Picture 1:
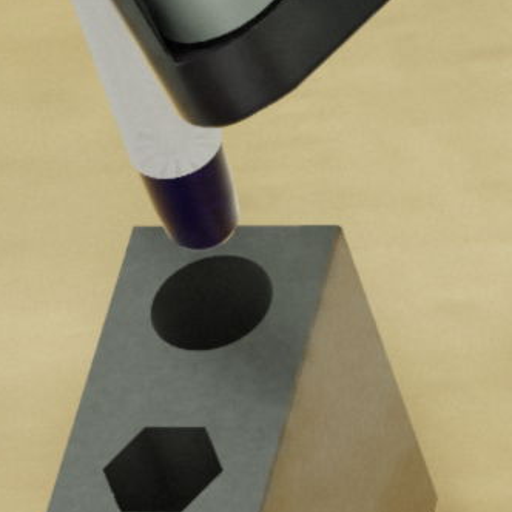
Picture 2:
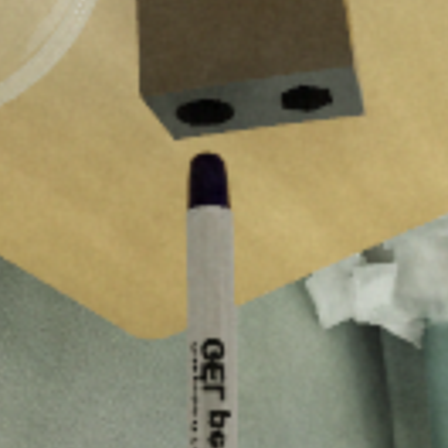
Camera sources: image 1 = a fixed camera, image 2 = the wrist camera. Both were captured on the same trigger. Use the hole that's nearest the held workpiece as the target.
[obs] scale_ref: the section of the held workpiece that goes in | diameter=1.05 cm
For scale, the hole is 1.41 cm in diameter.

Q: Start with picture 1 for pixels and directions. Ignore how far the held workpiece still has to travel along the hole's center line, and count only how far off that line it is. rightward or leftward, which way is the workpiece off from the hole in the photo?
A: rightward
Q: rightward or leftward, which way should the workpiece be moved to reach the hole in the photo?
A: leftward
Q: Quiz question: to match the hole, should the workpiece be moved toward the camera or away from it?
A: Away from it
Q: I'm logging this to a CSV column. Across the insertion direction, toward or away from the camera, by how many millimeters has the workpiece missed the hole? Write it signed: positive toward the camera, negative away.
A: 1.9
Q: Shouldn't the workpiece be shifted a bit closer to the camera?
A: No
